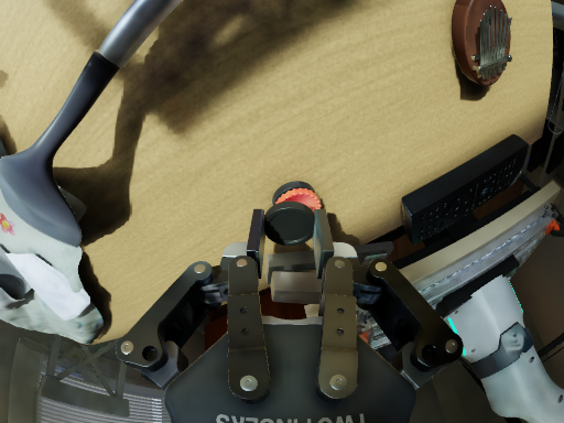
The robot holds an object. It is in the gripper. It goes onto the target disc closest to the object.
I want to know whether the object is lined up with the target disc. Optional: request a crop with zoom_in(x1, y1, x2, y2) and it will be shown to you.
zoom_in(220, 120, 350, 250)
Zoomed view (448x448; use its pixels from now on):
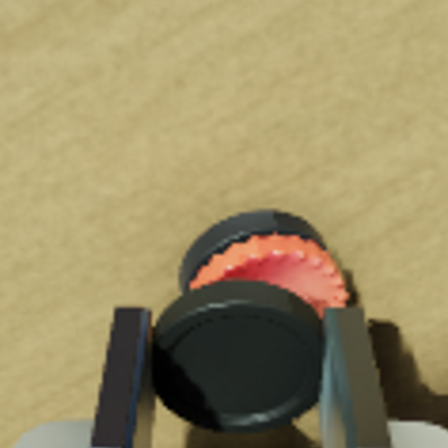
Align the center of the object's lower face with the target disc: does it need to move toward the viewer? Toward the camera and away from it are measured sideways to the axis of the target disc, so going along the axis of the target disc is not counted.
No
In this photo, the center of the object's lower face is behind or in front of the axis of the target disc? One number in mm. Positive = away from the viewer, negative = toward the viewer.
-9.0
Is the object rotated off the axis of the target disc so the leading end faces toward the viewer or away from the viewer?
Away
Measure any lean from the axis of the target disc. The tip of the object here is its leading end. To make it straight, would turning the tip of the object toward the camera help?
Yes
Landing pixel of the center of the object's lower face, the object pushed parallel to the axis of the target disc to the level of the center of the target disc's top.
(224, 296)
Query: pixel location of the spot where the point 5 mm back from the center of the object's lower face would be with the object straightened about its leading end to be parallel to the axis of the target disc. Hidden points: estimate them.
(245, 368)
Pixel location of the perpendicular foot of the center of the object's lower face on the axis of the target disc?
(287, 367)
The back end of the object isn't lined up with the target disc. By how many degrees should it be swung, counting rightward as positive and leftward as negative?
+10°
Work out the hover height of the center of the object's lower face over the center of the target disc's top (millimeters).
14.0
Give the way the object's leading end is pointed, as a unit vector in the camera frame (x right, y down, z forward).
[0.02, -0.65, 0.76]
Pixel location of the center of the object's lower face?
(239, 348)
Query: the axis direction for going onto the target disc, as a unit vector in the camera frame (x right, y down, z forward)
[-0.18, -0.68, 0.71]
